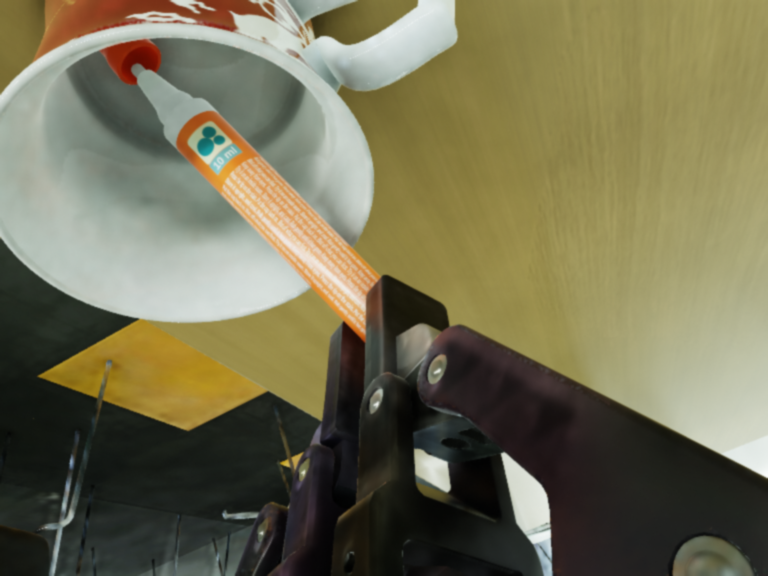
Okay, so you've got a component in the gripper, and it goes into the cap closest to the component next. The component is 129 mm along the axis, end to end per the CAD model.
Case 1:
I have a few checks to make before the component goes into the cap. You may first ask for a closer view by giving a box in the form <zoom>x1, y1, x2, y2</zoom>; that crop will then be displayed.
<zoom>90, 20, 200, 130</zoom>
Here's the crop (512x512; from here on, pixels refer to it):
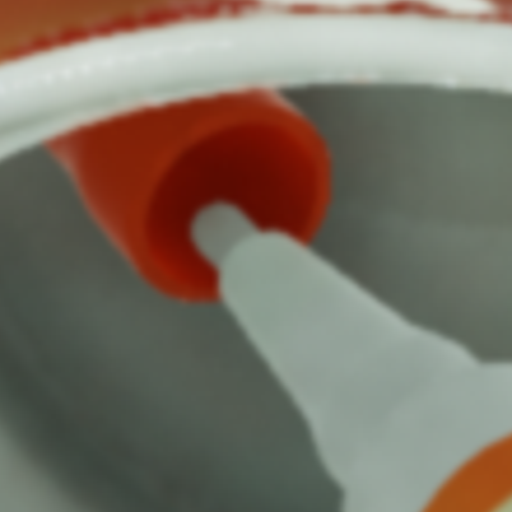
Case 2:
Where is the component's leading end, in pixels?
(209, 220)
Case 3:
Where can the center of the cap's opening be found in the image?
(233, 207)
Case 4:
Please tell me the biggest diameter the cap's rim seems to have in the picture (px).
190 px
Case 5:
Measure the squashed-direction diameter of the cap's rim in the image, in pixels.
141 px
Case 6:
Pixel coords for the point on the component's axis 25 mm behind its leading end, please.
(457, 472)
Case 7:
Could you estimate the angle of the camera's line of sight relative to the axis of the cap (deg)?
52 deg
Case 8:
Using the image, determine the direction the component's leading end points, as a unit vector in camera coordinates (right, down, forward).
[-0.70, -0.70, 0.12]
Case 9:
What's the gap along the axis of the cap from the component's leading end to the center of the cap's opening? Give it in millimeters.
2 mm
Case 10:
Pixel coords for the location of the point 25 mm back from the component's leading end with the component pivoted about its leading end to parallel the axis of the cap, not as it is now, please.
(462, 479)
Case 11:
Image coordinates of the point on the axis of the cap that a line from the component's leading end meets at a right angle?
(248, 222)
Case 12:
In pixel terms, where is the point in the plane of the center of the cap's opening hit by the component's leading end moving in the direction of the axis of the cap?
(194, 204)
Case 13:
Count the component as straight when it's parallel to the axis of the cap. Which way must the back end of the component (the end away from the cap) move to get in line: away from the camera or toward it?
Away from the camera
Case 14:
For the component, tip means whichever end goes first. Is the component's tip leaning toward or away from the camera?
It's leaning away from the camera.
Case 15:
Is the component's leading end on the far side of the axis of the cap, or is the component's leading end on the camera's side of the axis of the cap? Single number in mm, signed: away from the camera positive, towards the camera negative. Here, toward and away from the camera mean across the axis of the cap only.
-3
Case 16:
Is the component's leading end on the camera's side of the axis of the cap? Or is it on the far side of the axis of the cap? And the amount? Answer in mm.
camera's side, 3 mm
